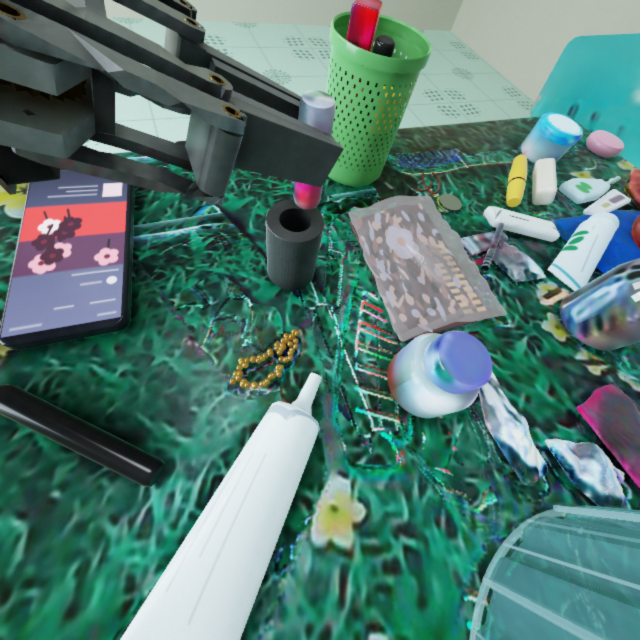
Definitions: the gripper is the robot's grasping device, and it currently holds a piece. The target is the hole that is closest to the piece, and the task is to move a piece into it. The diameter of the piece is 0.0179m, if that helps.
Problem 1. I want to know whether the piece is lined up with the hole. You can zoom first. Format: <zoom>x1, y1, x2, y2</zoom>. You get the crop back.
<zoom>220, 100, 380, 260</zoom>
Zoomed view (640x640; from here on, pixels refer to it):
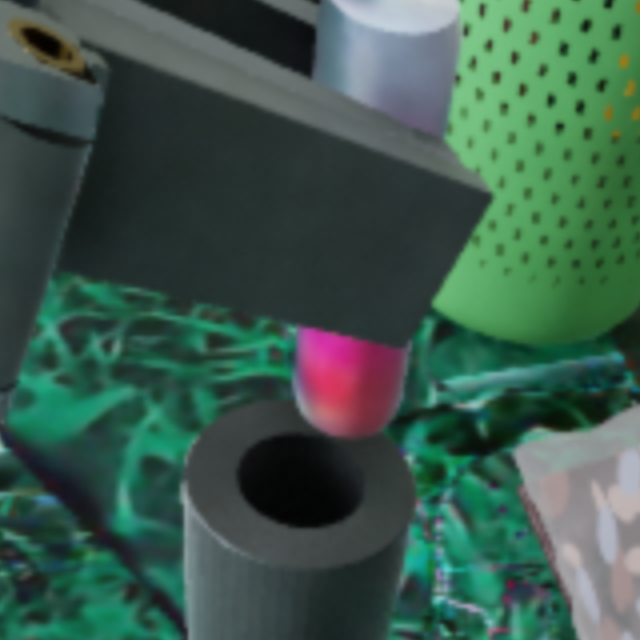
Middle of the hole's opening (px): [302, 479]
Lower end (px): [346, 404]
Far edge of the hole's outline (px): [307, 434]
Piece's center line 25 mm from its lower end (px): [362, 263]
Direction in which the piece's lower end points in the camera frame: [-0.14, 0.46, 0.88]
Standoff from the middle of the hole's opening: 8.3 mm
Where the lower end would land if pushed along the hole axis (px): [341, 443]

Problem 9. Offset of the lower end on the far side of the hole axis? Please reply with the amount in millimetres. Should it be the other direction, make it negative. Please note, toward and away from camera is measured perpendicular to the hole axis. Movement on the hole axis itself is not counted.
9.8

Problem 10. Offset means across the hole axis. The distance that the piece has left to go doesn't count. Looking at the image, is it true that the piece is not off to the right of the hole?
No
